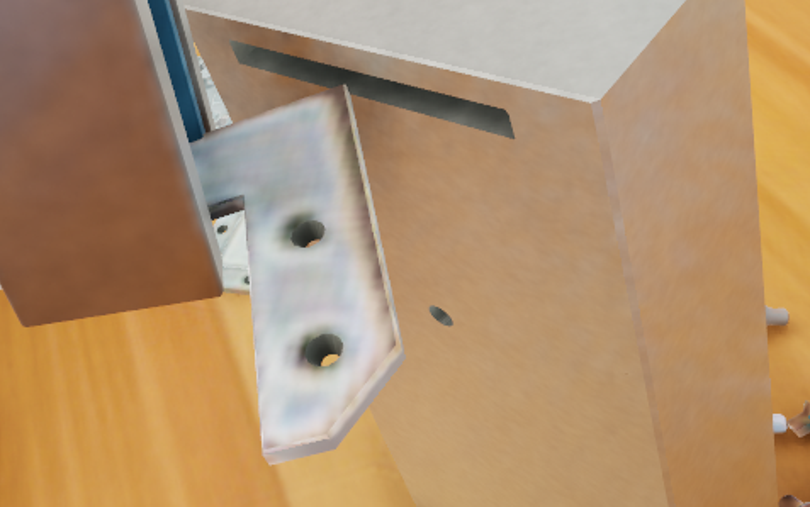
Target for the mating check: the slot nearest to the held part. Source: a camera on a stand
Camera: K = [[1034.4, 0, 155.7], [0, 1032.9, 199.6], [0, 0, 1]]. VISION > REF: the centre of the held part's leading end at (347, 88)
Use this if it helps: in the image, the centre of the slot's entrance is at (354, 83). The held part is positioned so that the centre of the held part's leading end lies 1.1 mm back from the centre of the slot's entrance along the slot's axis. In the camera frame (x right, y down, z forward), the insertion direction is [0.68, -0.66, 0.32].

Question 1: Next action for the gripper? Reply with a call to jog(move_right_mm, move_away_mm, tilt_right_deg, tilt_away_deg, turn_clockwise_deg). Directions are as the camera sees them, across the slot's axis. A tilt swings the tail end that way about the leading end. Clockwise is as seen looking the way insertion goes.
jog(0.2, -0.1, -2, 0, 1)
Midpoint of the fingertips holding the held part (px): (123, 215)
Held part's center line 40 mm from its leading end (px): (113, 349)
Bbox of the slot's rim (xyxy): [227, 39, 515, 139]
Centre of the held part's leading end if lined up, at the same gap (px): (348, 89)
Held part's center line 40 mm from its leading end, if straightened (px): (101, 337)
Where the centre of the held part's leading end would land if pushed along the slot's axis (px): (353, 82)
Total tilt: 2°
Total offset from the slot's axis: 0.2 mm
